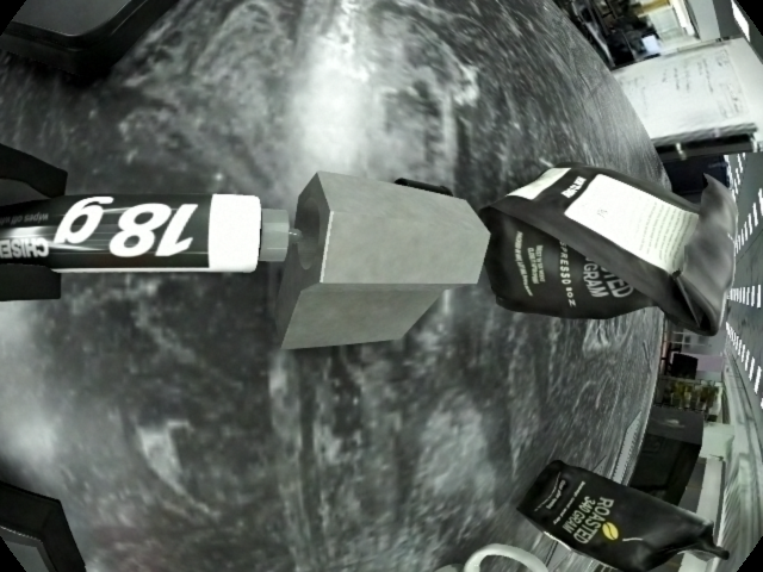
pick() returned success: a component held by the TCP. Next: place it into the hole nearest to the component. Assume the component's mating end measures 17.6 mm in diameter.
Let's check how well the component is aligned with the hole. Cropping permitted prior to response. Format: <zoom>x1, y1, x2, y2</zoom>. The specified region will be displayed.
<zoom>10, 60, 400, 450</zoom>
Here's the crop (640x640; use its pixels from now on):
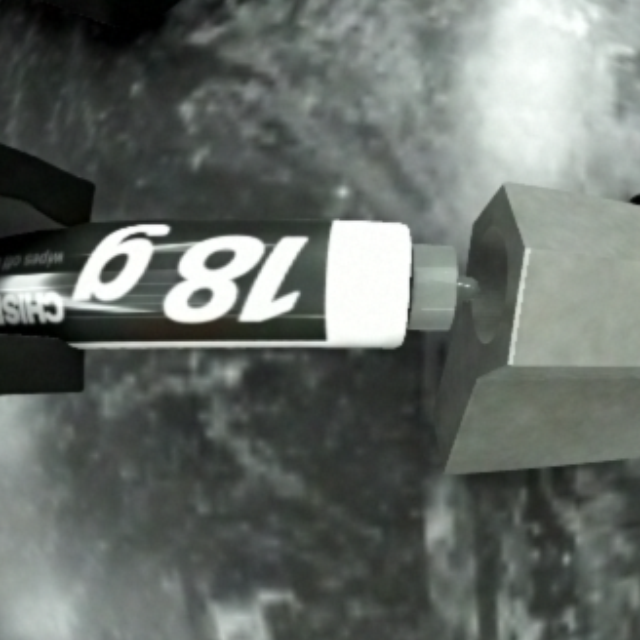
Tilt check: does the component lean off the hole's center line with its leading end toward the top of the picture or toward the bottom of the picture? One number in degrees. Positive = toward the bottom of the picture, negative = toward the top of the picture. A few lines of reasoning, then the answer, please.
Leading end at (478, 289)
50 mm back along its center line: (147, 284)
If it were straight, that would be at (141, 280)
The difference has a component of 4.2 px toward the bottom of the picture
At about 7.4 px/mm, that's 4.2 / 7.4 = 0.6 mm
Its rear end leans asin(0.6 / 50) = 1° that way, so its leading end points toward the top of the picture
So: -1
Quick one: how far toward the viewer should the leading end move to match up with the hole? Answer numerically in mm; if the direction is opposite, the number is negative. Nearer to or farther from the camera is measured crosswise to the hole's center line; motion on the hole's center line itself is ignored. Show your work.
Leading end at (478, 289), hole at (487, 284)
Gap along the axis ≈ 2.6 mm
Pushed straight in, it lands at (495, 290)
Its miss has a component of 8.1 px toward the viewer
Scale that way ≈ 1.98 px/mm
Offset = 8.1 / 1.98 = 4.1 mm
So: -4.1
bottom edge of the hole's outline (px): (483, 343)
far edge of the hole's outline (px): (471, 283)
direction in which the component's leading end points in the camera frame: [0.88, 0.00, 0.47]
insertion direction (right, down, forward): [0.86, 0.00, 0.52]
